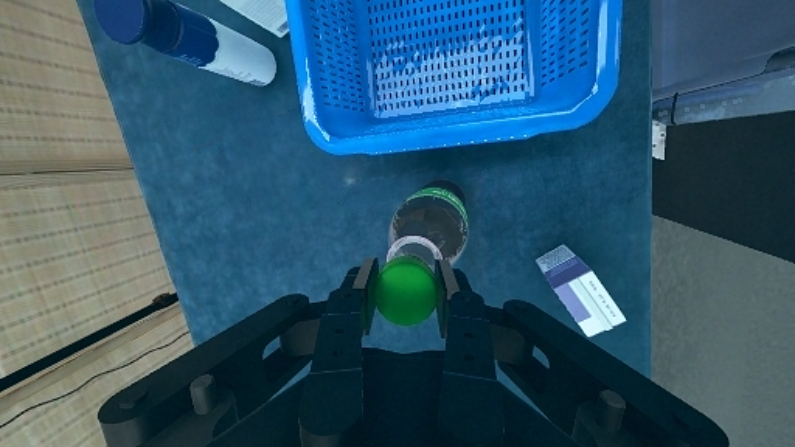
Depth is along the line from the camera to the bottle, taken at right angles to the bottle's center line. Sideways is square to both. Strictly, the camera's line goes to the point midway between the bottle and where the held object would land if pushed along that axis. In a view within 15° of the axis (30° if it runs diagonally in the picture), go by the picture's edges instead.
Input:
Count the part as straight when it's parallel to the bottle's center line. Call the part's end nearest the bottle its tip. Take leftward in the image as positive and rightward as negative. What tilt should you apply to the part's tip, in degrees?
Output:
-5°

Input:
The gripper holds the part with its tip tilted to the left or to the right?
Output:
The tip is tilted to the left.

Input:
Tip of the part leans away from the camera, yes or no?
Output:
Yes

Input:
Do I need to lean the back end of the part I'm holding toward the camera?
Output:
No.

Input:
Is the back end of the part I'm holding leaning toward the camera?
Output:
Yes.

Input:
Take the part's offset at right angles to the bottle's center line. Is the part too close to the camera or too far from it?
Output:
Too far

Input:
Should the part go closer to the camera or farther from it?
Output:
Closer
